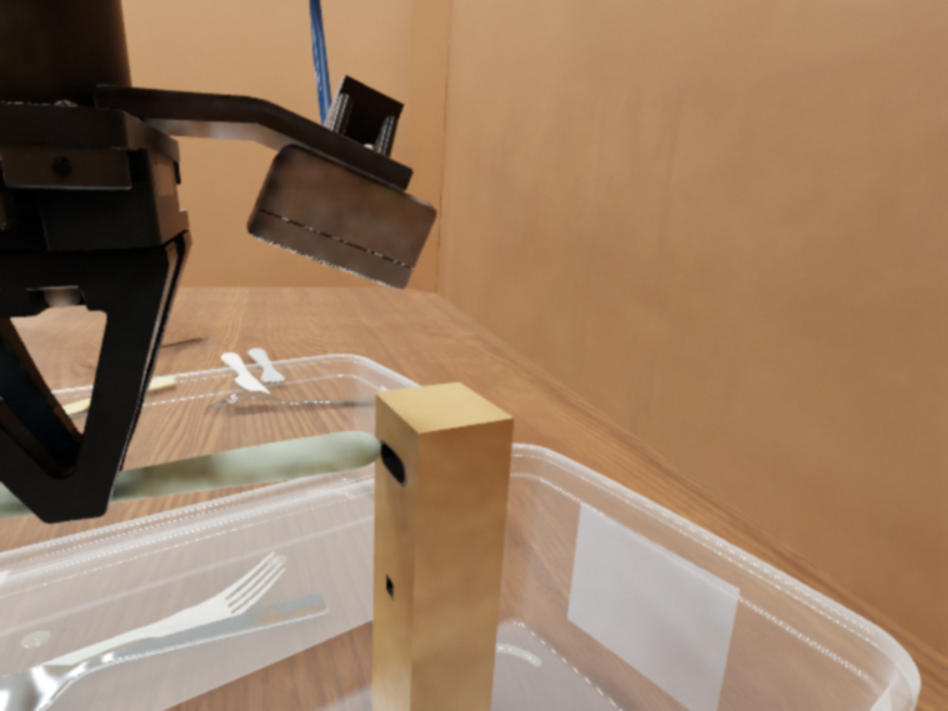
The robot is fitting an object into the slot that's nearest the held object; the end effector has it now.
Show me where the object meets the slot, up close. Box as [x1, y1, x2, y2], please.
[60, 250, 470, 660]
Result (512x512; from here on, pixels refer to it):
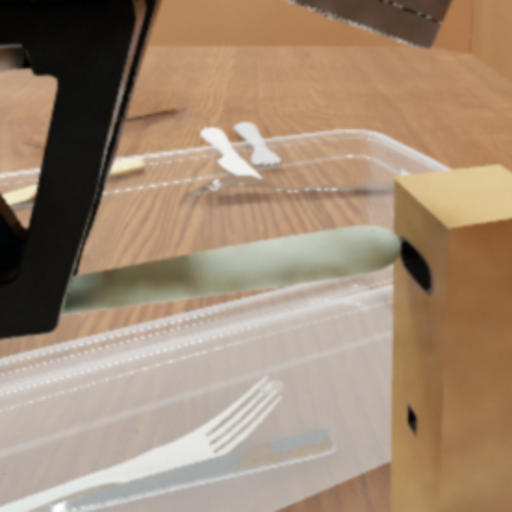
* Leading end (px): (398, 242)
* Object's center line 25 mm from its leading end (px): (310, 256)
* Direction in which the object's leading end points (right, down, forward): [0.87, -0.08, 0.49]
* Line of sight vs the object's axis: 71°
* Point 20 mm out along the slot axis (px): (345, 277)
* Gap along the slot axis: 3 mm
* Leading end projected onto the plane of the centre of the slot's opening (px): (408, 241)
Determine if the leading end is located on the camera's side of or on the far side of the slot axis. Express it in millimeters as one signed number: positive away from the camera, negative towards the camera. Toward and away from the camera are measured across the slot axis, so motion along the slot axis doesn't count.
3
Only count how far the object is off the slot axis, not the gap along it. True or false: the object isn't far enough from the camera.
False
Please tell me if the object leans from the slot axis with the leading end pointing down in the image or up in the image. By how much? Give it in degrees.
0°
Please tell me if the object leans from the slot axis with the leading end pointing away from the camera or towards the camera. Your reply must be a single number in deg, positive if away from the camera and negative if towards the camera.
1
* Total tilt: 1°
